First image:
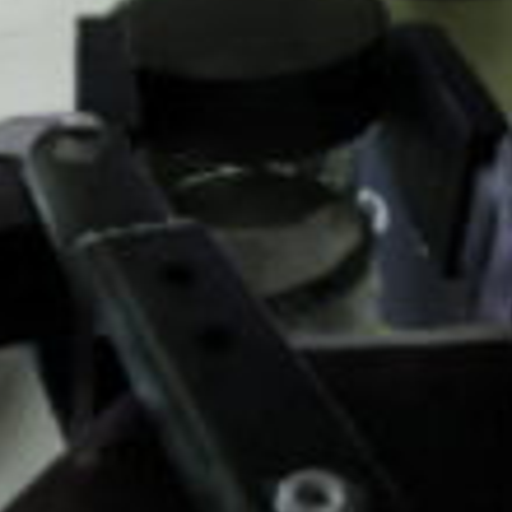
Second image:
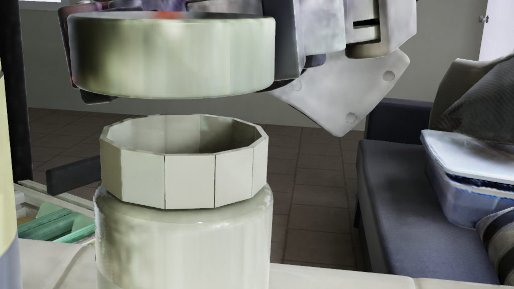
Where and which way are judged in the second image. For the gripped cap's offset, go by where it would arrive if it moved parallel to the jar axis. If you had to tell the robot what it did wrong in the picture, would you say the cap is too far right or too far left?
I'd say it's too far left.

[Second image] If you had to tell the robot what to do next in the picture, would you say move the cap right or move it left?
I'd say move it right.
